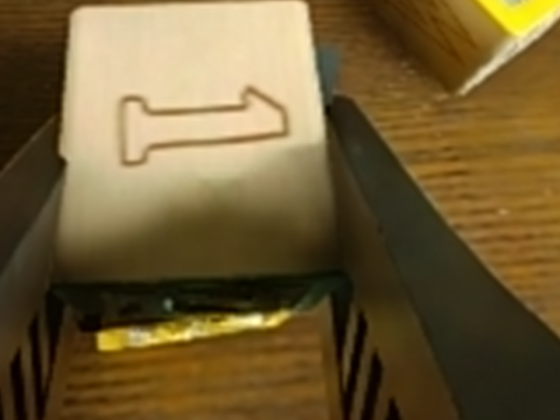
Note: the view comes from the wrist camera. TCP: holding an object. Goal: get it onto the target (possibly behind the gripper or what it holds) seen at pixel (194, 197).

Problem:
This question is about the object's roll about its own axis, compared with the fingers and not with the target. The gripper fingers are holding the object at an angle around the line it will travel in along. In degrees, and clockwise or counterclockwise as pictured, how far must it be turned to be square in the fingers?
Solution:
2 degrees, clockwise
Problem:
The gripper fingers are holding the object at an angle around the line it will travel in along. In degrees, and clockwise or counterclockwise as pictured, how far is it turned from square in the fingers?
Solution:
2 degrees, counterclockwise
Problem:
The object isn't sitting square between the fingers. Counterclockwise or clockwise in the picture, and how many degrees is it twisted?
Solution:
Counterclockwise, 2°
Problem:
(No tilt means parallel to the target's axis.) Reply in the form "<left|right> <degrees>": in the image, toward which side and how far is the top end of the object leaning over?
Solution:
left 6
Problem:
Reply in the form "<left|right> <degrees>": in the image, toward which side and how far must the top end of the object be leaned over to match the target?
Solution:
right 6
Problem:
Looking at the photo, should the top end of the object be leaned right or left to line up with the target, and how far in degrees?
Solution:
Right, 6°
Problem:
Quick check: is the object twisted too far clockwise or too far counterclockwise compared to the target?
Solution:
clockwise
